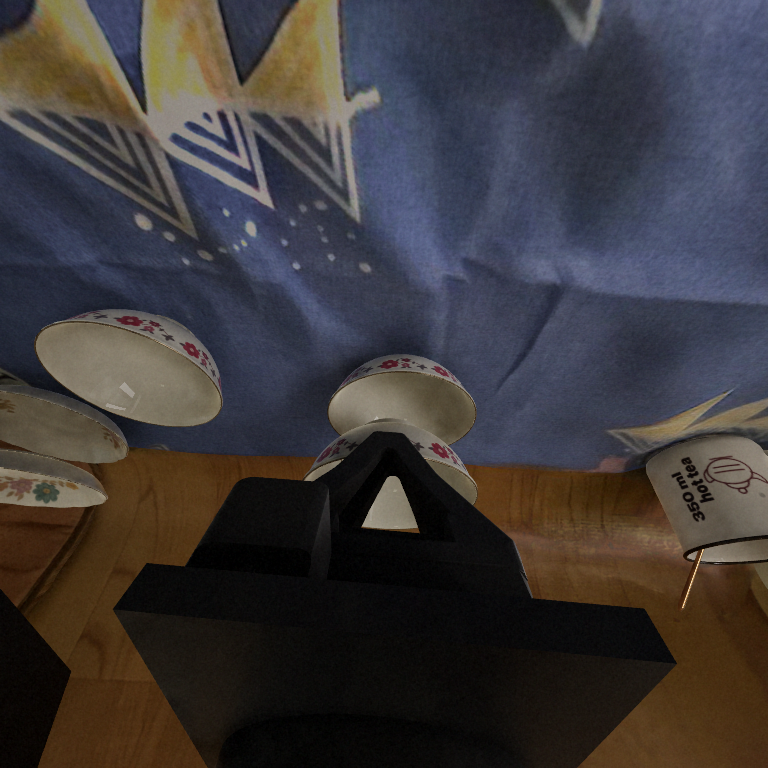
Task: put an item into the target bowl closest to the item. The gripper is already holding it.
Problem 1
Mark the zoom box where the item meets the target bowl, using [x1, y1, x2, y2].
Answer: [260, 280, 600, 620]
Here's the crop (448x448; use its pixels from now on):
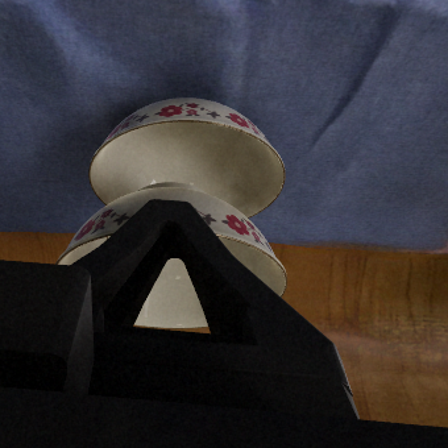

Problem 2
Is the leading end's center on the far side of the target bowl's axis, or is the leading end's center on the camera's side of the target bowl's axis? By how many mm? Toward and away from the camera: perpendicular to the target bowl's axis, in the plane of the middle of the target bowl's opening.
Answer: 0.3 mm to the far side

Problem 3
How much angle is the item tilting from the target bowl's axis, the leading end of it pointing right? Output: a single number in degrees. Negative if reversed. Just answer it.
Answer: 0

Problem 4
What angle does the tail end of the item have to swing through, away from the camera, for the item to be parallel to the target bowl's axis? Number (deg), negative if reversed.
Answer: +3
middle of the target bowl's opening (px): (185, 184)
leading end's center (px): (171, 207)
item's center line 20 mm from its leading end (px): (170, 247)
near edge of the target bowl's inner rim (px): (188, 122)
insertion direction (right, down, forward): [0.04, -0.78, 0.63]
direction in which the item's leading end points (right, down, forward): [0.03, -0.74, 0.67]
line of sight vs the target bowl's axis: 57 degrees
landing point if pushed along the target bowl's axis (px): (172, 184)
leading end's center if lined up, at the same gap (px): (185, 207)
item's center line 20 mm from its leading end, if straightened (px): (170, 248)
